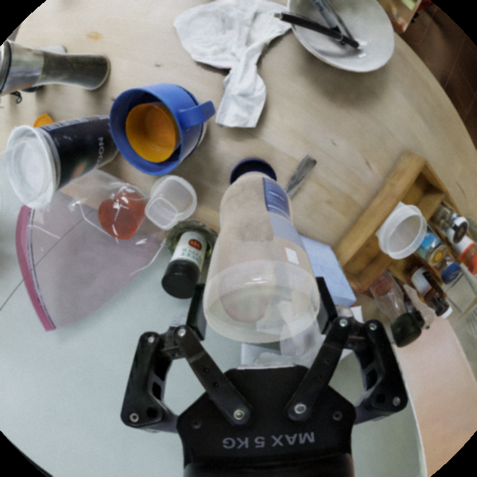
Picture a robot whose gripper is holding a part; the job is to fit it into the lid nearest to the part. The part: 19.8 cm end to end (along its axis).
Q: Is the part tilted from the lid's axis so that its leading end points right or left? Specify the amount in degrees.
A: 0°

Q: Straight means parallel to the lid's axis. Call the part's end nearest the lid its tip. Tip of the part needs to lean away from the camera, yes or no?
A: Yes

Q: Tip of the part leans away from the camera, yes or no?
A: No

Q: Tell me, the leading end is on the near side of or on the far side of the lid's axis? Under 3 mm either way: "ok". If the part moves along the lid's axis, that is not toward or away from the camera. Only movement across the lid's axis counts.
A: far side

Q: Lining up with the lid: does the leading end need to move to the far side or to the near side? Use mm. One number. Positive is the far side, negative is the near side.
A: -12

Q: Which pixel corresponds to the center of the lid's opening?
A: x=253, y=181

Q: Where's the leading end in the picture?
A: x=254, y=192

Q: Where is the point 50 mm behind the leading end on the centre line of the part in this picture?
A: x=255, y=209

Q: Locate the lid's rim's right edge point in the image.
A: x=275, y=179

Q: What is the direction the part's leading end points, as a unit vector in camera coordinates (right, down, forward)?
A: [0.03, -0.61, 0.79]

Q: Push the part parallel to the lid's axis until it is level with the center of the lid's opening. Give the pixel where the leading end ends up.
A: x=254, y=190

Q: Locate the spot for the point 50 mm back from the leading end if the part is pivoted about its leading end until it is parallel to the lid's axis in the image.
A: x=255, y=207
